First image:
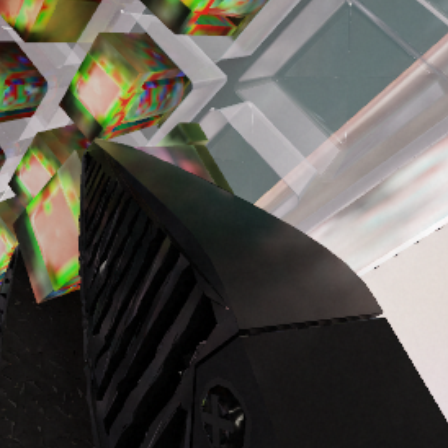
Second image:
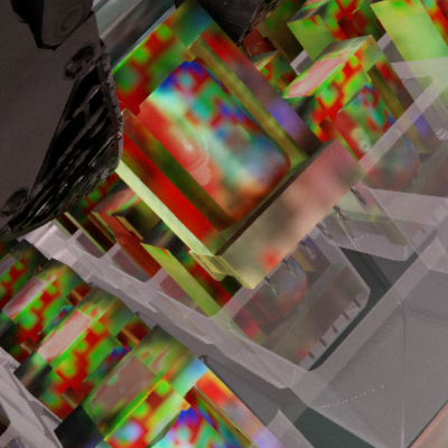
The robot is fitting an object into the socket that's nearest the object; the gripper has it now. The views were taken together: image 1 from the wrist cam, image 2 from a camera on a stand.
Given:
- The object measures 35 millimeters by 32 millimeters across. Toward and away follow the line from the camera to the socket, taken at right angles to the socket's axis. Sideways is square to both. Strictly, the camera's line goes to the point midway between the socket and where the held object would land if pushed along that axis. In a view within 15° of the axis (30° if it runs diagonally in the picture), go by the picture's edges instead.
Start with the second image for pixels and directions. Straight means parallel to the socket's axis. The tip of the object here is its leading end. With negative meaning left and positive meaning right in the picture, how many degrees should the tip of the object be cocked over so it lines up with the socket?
-4°
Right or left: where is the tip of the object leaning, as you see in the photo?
right
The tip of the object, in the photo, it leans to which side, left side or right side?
right
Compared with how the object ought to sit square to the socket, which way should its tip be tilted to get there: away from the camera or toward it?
Away from the camera
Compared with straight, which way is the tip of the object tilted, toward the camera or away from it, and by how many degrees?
Toward the camera, 14°
